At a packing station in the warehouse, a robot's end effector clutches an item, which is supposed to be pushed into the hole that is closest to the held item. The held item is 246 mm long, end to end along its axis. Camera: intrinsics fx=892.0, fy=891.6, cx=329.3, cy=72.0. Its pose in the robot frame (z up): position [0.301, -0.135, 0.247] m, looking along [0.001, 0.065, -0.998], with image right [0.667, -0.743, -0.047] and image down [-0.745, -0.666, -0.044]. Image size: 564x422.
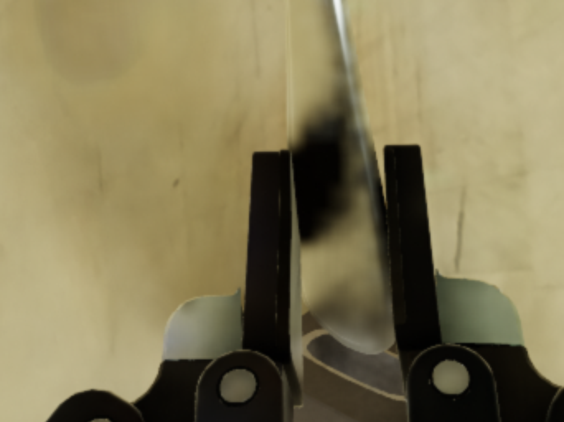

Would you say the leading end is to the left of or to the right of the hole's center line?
Left

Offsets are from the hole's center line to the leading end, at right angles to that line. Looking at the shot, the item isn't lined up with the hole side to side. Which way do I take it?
Right

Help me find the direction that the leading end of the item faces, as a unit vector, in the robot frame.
[-0.57, -0.60, -0.56]

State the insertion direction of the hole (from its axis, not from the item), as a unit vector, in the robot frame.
[-0.64, -0.69, -0.34]

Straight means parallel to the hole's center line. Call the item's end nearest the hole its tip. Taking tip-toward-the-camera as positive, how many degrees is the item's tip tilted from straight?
-14 degrees

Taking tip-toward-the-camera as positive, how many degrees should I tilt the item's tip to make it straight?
14 degrees
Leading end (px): (350, 339)
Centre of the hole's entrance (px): (364, 363)
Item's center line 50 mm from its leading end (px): (327, 127)
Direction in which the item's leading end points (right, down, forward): [0.09, 0.85, 0.52]
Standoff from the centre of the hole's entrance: 4.3 mm
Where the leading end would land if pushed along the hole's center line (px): (352, 358)
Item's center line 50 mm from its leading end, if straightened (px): (325, 95)
